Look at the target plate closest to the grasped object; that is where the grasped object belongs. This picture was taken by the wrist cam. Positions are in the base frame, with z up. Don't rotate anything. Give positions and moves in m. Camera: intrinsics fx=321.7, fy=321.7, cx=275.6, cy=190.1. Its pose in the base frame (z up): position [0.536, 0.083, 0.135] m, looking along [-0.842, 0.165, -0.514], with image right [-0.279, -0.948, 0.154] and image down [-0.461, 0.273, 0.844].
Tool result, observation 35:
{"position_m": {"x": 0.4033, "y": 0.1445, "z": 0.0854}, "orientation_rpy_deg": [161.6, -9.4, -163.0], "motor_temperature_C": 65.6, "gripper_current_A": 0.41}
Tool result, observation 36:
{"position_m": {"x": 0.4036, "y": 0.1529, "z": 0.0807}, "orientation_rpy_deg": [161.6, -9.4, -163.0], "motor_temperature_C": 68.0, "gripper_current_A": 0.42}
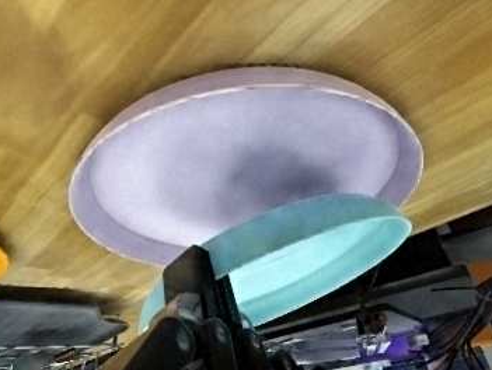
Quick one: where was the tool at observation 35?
{"x": 0.4033, "y": 0.1445, "z": 0.0854}

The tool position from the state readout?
{"x": 0.4036, "y": 0.1529, "z": 0.0807}

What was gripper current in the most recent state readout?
0.42 A
